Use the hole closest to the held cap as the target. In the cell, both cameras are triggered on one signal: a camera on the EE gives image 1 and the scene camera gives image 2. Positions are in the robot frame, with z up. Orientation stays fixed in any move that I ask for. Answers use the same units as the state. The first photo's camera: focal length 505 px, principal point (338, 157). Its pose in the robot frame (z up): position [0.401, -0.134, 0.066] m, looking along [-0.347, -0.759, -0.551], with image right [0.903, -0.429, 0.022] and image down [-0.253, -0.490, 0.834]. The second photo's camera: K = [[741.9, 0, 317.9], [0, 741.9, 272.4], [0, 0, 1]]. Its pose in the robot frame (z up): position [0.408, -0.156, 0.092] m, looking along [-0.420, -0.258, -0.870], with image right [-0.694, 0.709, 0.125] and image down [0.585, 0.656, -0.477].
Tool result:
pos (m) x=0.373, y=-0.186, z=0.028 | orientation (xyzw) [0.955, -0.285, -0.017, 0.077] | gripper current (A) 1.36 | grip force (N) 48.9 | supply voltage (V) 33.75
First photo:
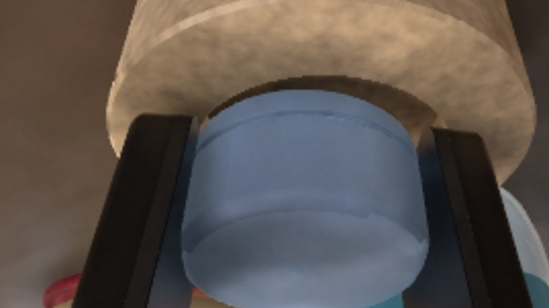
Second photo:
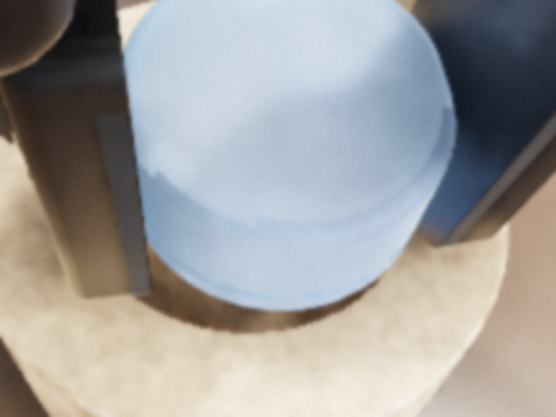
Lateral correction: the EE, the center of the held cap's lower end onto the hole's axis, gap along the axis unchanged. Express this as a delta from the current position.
x=0.002, y=-0.003, z=0.000
